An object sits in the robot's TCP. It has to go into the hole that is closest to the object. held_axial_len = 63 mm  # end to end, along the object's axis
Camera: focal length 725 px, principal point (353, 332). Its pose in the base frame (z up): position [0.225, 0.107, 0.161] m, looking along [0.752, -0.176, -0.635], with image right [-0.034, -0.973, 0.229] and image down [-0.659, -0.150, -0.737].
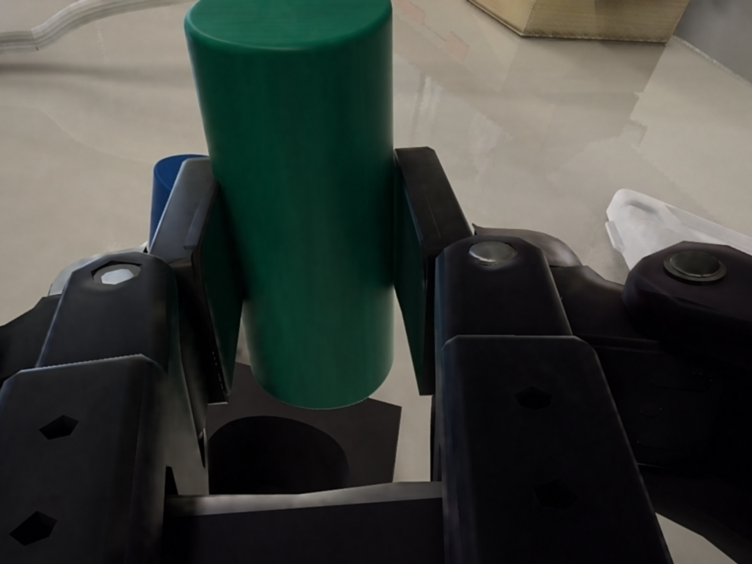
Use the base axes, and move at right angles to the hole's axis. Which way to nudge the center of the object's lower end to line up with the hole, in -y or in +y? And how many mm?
3.3 mm +y
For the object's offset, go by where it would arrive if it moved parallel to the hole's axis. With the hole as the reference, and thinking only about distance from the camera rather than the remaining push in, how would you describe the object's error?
Further from the camera than the target
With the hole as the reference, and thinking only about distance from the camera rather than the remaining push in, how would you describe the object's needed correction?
Closer to the camera
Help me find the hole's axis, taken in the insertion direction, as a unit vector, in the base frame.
[0.00, 0.00, -1.00]
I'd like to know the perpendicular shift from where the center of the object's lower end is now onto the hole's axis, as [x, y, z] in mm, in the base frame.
[-2.0, 3.3, 0.0]
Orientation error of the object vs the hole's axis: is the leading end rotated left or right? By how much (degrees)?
15 degrees right
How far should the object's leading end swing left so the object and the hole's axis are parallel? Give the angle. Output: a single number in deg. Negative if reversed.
15
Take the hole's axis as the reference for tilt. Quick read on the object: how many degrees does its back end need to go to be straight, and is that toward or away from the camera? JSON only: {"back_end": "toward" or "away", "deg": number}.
{"back_end": "away", "deg": 4}
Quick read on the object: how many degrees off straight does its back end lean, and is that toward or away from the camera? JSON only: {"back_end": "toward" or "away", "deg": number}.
{"back_end": "toward", "deg": 4}
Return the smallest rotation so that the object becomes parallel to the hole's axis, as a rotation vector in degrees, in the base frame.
[16, 1, 0]
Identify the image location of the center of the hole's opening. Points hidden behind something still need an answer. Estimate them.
(277, 472)
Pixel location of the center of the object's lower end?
(324, 356)
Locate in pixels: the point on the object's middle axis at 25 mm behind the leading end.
(313, 246)
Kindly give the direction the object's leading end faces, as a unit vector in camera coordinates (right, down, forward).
[0.04, 0.74, 0.67]
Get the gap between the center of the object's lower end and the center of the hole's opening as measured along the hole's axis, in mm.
33.4
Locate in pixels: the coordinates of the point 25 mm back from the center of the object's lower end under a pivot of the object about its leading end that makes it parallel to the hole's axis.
(354, 248)
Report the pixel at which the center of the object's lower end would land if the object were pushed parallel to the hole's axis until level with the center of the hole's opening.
(293, 466)
